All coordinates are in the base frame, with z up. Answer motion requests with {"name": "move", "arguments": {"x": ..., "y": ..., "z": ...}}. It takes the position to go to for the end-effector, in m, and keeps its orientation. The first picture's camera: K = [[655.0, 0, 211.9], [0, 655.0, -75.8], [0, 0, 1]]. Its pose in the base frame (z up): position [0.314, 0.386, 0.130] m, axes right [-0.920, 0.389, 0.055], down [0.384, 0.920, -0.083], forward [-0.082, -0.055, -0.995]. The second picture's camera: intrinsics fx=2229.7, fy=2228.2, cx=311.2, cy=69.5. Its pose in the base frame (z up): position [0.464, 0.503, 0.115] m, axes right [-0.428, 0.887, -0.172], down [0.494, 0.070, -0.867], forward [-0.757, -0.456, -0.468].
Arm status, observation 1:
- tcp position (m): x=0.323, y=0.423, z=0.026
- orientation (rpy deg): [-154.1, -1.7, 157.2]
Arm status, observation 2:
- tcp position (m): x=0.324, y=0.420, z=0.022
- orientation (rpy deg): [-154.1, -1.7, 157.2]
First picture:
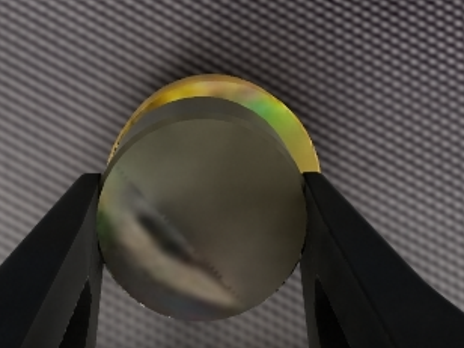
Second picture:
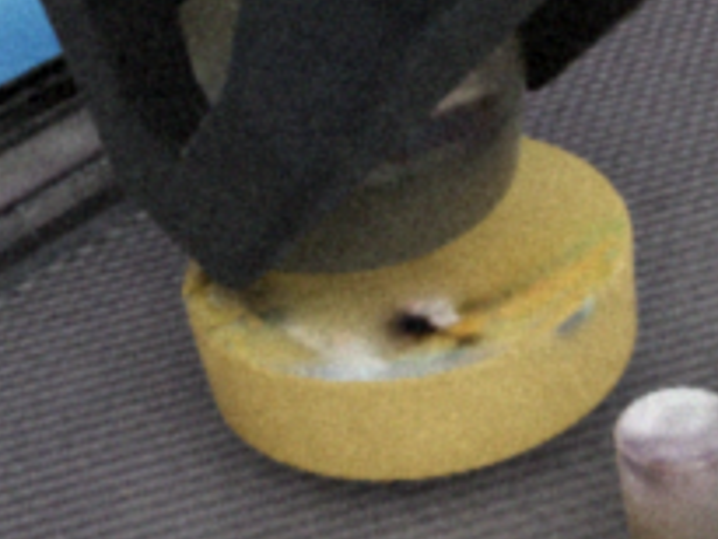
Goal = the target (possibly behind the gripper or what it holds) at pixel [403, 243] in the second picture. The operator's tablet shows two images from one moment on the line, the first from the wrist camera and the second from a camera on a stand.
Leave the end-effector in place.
{"name": "move", "arguments": {"x": 0.324, "y": 0.420, "z": 0.022}}

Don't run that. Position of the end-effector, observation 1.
x=0.323, y=0.423, z=0.026
